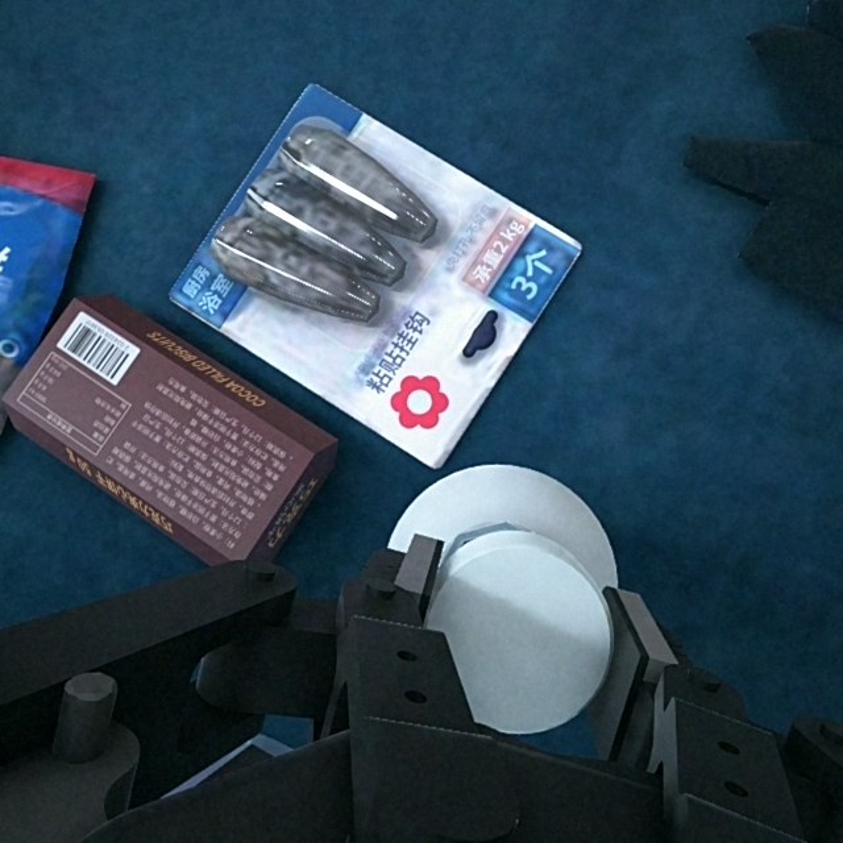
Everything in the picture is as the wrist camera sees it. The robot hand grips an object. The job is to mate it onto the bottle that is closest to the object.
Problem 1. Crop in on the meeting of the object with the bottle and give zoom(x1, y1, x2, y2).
zoom(360, 480, 700, 820)
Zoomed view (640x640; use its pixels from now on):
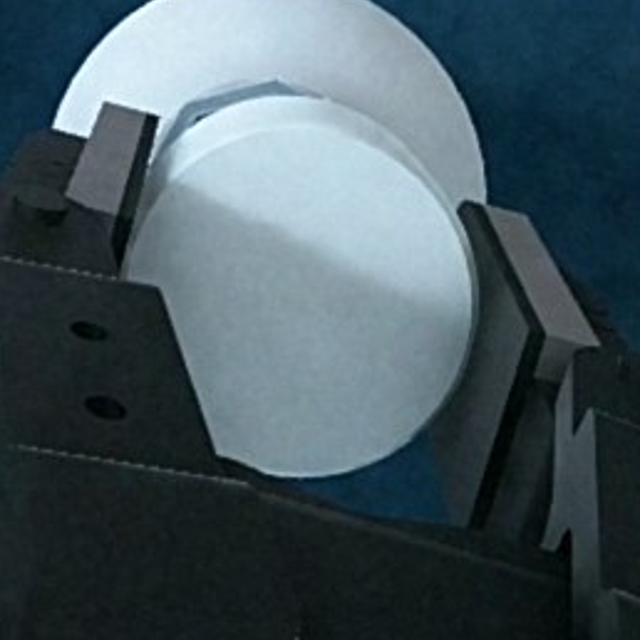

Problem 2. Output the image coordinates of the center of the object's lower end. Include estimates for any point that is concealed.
(288, 257)

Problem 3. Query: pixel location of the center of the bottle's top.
(262, 204)

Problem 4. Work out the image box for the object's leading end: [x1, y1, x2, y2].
[126, 95, 452, 420]

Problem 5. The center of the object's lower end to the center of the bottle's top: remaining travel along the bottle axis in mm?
Can't tell exactly from nearly end-on: probably 0 to 17 mm. A side view would help.

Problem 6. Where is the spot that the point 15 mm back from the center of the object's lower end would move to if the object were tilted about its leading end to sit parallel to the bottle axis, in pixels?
(291, 268)

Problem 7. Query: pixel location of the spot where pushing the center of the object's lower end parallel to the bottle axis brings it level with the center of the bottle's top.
(286, 249)

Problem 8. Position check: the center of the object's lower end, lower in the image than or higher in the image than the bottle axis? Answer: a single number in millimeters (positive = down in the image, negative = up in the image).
5.3

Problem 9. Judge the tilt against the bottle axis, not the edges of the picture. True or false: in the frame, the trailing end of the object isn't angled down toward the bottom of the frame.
False

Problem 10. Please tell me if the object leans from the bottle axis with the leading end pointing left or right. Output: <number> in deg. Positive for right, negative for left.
-1
